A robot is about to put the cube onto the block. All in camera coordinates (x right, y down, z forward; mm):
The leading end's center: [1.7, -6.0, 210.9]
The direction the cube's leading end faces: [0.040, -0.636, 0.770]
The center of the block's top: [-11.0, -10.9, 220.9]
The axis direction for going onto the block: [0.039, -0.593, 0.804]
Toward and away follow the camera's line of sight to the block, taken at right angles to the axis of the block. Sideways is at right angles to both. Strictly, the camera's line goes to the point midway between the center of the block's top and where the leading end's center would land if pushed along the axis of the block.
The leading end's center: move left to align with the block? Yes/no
Yes
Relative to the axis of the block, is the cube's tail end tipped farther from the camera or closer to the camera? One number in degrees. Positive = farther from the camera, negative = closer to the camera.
3
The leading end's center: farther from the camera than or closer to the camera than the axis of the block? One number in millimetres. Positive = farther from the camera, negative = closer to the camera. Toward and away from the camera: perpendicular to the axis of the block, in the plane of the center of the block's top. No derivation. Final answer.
-3.2
